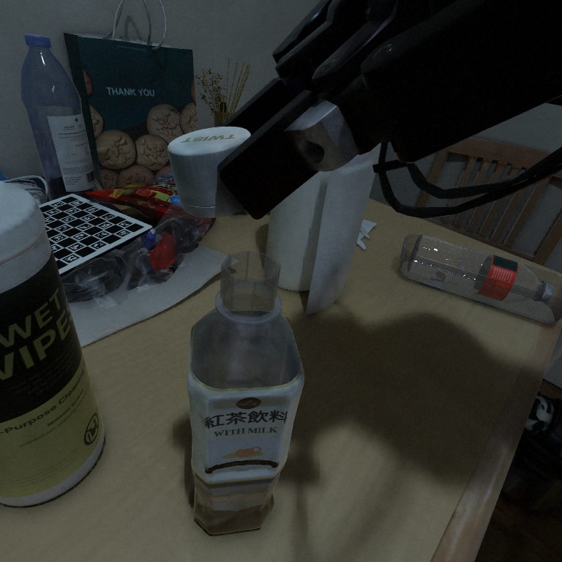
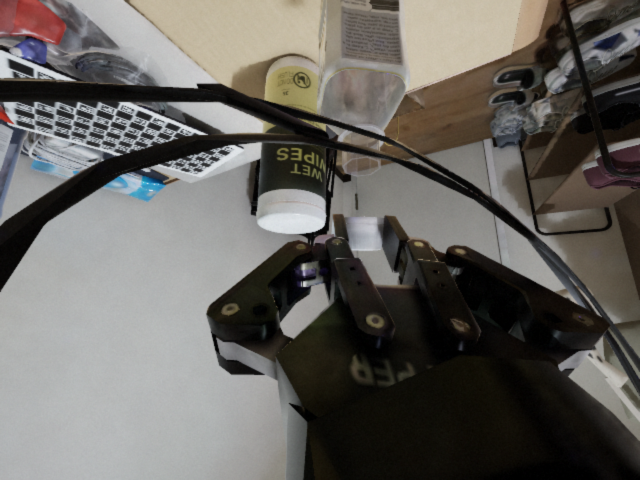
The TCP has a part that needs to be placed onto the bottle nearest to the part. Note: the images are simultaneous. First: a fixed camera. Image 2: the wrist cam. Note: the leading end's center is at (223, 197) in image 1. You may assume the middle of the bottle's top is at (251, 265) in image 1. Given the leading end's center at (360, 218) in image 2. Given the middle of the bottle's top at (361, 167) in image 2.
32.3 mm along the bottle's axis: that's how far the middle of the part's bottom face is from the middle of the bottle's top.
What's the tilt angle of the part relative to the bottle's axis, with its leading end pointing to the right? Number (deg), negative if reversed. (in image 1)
+14
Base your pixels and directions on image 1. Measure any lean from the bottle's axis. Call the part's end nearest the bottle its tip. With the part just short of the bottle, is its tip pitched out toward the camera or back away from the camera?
Back away from the camera
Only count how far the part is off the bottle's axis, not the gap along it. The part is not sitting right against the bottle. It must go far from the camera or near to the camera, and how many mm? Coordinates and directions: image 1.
Far from the camera, by 3.4 mm.
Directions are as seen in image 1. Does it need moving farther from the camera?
Yes.
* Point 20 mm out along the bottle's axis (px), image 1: (254, 224)
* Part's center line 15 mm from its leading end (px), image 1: (214, 157)
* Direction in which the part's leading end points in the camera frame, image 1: [0.11, 0.77, 0.62]
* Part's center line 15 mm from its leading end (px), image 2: (360, 239)
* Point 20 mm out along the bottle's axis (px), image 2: (362, 194)
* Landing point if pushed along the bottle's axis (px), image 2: (359, 176)
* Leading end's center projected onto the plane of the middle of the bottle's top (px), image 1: (221, 268)
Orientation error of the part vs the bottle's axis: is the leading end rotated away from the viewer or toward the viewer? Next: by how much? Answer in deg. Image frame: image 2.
14 degrees toward
